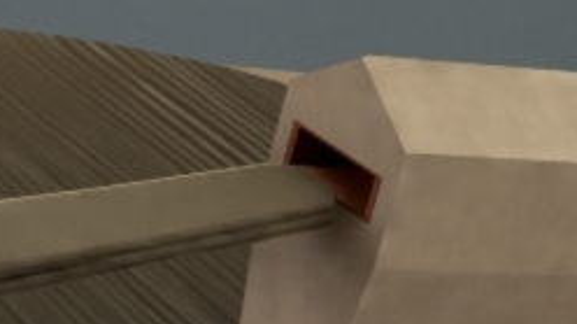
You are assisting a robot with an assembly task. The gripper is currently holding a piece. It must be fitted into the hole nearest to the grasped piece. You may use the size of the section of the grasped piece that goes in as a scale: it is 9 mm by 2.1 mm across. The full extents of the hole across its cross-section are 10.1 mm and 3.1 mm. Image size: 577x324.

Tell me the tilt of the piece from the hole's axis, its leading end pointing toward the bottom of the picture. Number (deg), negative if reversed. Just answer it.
-10
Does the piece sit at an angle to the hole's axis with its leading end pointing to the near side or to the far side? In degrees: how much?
0°
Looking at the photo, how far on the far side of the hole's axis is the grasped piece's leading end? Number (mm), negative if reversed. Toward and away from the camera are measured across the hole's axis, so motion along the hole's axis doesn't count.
0.6
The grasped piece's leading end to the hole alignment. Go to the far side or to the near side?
Near side
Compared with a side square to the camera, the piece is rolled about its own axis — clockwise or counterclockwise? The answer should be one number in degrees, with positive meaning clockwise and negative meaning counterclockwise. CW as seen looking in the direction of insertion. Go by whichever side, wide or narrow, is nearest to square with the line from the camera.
29
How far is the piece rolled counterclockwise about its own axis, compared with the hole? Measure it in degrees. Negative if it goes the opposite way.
-1
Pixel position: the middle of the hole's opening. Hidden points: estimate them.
(331, 171)
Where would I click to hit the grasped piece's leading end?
(317, 191)
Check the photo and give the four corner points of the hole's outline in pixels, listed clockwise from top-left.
(299, 126), (375, 176), (363, 217), (288, 165)
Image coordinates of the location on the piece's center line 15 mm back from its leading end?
(147, 221)
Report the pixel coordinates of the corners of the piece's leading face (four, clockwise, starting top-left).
(288, 159), (351, 200), (347, 224), (285, 183)
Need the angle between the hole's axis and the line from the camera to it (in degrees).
53
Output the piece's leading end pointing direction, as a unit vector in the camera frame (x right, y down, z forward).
[0.81, -0.16, 0.57]
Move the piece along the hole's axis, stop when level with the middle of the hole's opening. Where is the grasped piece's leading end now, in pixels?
(324, 192)
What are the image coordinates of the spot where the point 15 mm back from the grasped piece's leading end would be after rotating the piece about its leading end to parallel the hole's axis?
(146, 184)
